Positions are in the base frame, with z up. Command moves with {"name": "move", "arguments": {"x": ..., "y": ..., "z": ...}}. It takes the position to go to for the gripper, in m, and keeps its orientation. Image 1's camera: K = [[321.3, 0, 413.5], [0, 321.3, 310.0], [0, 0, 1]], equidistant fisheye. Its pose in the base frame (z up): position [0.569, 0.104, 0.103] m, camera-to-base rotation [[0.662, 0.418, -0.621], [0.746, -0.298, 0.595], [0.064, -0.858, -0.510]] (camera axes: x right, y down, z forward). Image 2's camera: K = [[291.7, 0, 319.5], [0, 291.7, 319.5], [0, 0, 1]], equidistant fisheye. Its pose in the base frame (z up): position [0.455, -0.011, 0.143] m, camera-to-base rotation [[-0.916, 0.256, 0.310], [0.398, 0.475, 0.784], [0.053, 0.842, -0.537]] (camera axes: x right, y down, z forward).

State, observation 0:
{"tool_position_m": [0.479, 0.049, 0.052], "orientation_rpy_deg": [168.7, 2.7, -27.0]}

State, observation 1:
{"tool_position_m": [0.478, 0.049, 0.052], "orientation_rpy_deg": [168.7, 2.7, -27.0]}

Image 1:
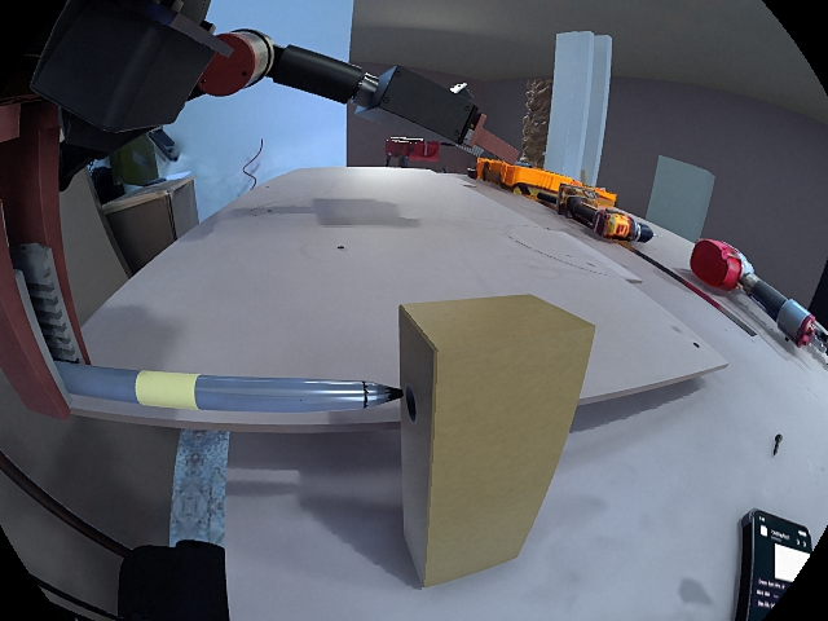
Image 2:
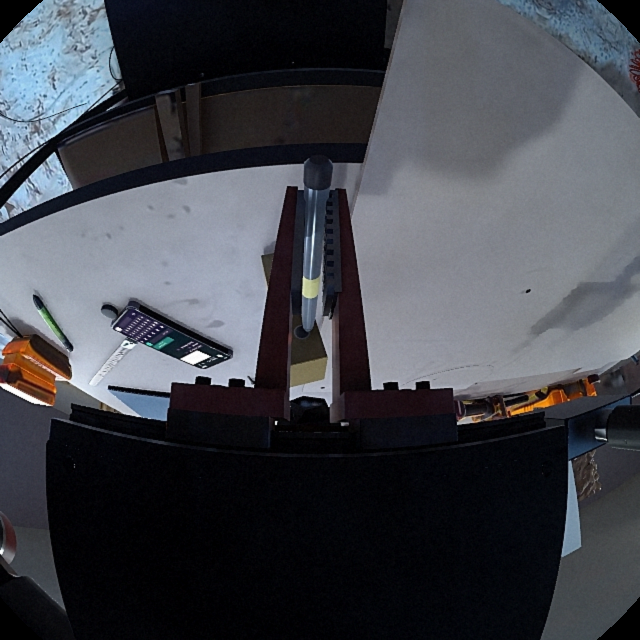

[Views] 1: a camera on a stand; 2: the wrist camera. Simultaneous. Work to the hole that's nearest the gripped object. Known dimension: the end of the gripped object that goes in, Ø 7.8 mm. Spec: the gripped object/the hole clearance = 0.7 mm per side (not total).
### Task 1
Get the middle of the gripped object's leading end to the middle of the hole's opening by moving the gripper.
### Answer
{"name": "move", "arguments": {"x": 0.482, "y": 0.048, "z": 0.052}}
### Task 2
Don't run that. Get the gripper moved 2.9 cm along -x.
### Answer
{"name": "move", "arguments": {"x": 0.449, "y": 0.049, "z": 0.052}}
